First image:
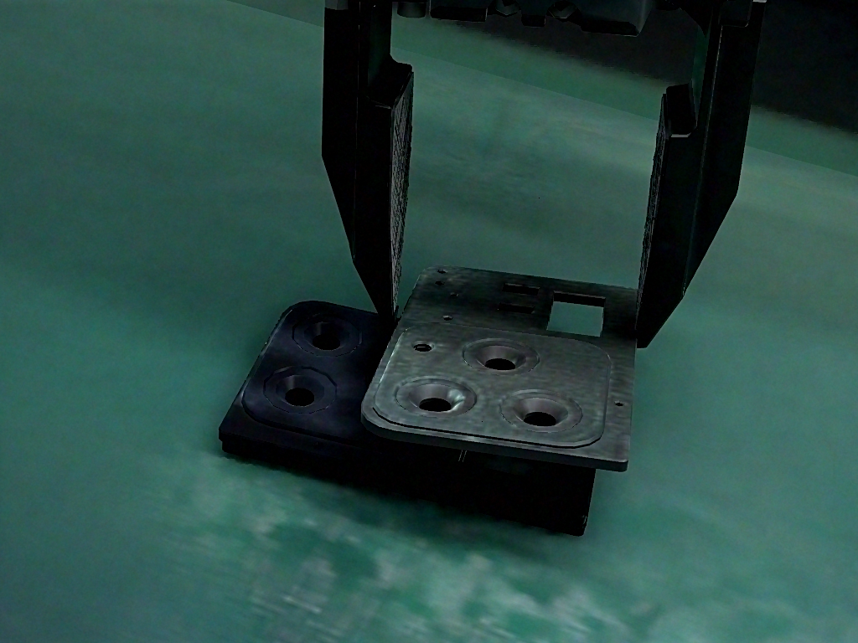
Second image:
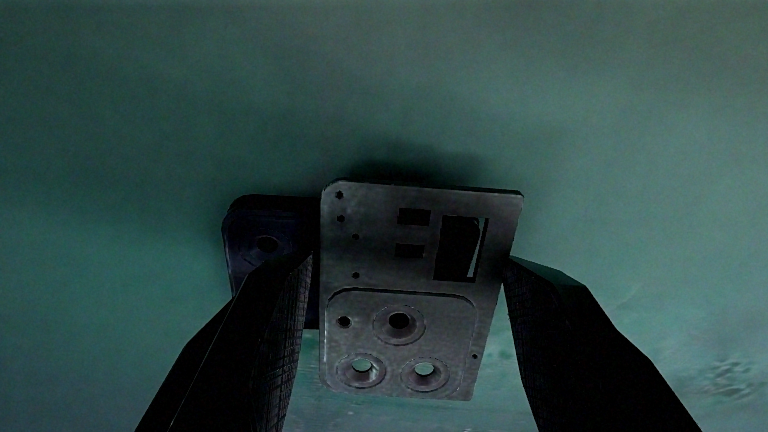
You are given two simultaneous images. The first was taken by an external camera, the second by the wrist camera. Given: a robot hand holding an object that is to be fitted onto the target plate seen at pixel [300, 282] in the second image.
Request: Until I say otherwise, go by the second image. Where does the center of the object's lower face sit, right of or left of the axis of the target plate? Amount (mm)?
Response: Right, 31.8 mm

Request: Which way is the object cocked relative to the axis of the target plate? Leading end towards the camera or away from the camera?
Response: Away

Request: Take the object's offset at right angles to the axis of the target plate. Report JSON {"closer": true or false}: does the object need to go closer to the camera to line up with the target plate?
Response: {"closer": false}

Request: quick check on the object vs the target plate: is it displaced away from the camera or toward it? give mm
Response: toward the camera, 2.1 mm

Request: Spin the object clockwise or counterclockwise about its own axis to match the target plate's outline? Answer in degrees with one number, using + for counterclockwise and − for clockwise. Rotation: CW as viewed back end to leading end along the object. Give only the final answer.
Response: -2
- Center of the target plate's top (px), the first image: (354, 378)
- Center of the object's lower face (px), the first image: (511, 358)
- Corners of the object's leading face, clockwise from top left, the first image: (424, 271), (639, 297), (627, 473), (351, 434)
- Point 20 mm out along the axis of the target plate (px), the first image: (362, 302)
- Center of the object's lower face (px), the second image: (407, 302)
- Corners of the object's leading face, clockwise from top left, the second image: (321, 175), (523, 190), (469, 395), (319, 386)
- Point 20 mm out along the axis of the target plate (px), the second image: (292, 335)
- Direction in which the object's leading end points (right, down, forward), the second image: [0.01, -0.44, 0.90]
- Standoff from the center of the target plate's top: 11.1 mm
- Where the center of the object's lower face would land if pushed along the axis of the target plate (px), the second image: (402, 275)
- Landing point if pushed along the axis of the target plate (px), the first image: (503, 399)
